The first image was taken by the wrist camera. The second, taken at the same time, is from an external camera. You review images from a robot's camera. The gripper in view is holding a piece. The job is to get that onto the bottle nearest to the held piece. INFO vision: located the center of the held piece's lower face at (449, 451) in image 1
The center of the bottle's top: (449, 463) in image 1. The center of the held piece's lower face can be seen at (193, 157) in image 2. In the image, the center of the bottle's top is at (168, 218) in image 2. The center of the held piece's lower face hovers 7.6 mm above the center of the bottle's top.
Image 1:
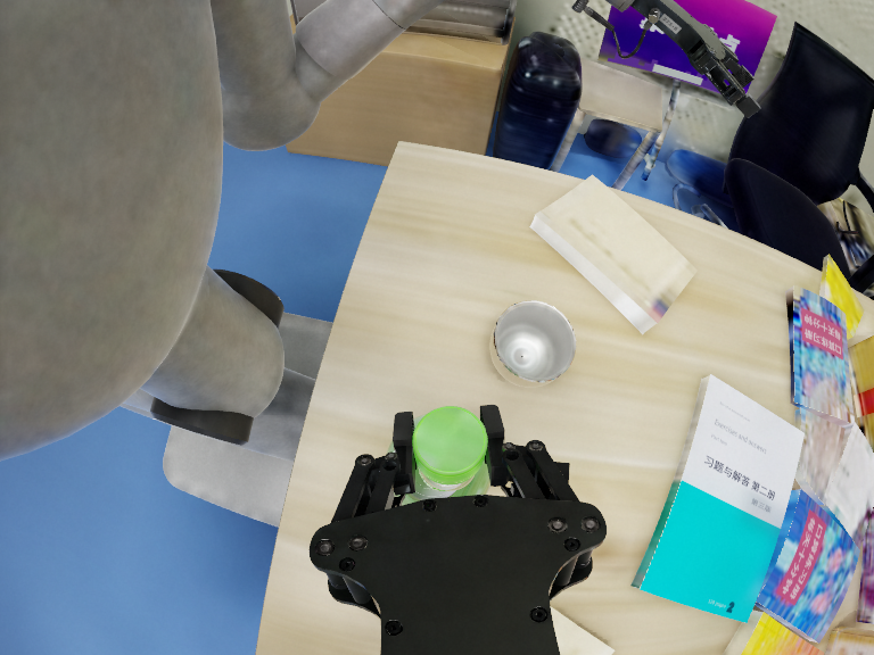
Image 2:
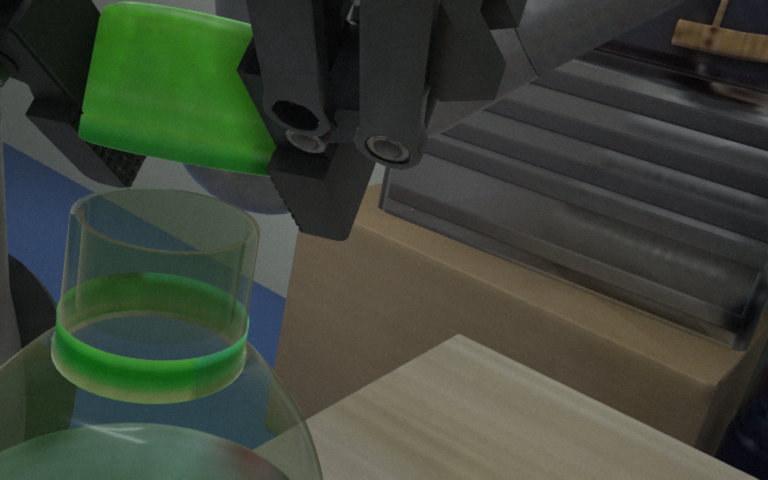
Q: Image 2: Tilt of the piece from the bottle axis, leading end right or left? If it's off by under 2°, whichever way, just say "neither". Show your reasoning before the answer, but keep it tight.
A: Leading end at (193, 157)
10 mm back along its center line: (205, 85)
If it were straight, that would be at (202, 86)
The difference has a component of 3.6 px right
At about 7.65 px/mm, that's 3.6 / 7.65 = 0.5 mm
Its tail end leans asin(0.5 / 10) = 3° that way, so its leading end points left
Answer: left

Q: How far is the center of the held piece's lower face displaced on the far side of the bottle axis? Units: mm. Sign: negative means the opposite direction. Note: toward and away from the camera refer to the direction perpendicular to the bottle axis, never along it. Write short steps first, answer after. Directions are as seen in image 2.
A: Leading end at (193, 157), bottle at (168, 218)
Gap along the axis ≈ 7.6 mm
Pushed straight on, it lands at (187, 209)
Its miss has a component of 11.5 px away from the camera
Scale that way ≈ 2.57 px/mm
Offset = 11.5 / 2.57 = 4.5 mm
Answer: 4.5

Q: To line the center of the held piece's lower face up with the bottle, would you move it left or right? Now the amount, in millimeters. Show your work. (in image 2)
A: Leading end at (193, 157), bottle at (168, 218)
Gap along the axis ≈ 7.6 mm
Pushed straight on, it lands at (187, 209)
Its miss has a component of 17.9 px right
Scale that way ≈ 7.48 px/mm
Offset = 17.9 / 7.48 = 2.4 mm
Answer: left, 2.4 mm

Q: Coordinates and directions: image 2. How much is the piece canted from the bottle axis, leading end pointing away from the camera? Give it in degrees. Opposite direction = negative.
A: -13
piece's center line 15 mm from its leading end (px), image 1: (449, 440)
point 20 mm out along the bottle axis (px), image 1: (453, 461)
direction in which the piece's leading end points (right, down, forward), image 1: [0.05, 0.56, 0.83]
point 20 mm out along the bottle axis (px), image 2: (184, 72)
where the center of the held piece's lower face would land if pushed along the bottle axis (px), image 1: (448, 452)
